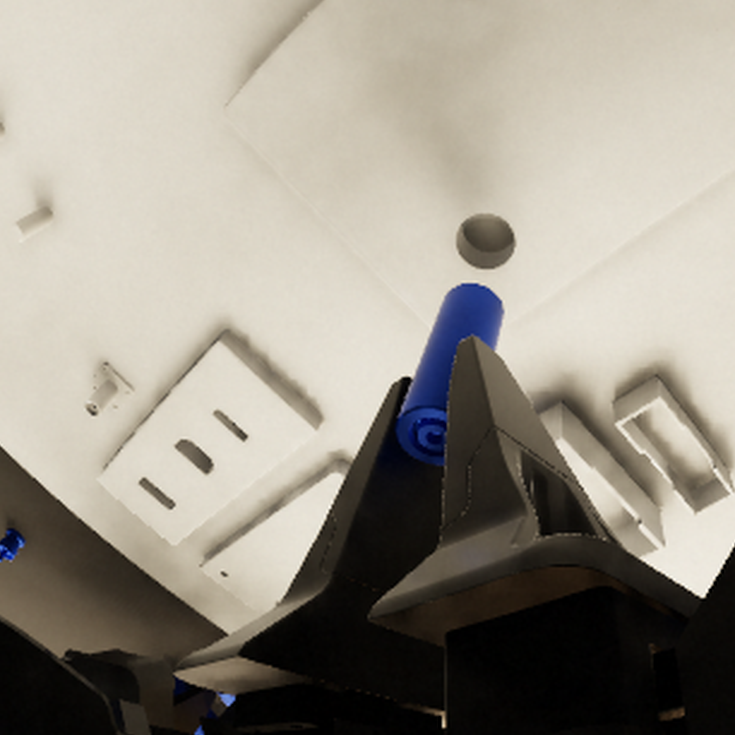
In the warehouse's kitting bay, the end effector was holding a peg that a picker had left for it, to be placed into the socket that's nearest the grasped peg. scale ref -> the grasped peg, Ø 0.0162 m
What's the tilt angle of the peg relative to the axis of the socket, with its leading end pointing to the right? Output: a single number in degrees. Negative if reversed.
+1

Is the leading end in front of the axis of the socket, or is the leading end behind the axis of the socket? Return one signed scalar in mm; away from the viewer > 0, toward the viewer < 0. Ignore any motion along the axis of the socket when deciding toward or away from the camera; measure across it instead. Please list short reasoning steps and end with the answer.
Leading end at [473, 309], socket at [485, 241]
Gap along the axis ≈ 22.8 mm
Pushed straight in, it lands at [482, 275]
Its miss has a component of 33.0 px away from the viewer
Scale that way ≈ 3.24 px/mm
Offset = 33.0 / 3.24 = 10.2 mm
Answer: +10.2

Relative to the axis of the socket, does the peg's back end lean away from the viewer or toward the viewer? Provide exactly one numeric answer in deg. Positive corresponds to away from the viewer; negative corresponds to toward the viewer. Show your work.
If it were straight, the peg would be seen about 27° from end-on
It's seen about 33° from end-on
Its back end leans 33 - 27 = 6° away from the viewer, so its leading end points toward the viewer
Answer: +6

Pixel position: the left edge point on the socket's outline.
[456, 234]

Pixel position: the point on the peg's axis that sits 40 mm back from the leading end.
[442, 410]

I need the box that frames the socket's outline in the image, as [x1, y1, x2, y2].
[455, 213, 515, 269]

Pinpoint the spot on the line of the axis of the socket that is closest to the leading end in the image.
[476, 272]

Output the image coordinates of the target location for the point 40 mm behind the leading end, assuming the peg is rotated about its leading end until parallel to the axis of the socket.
[451, 395]

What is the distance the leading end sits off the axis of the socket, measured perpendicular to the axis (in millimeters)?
10.3 mm
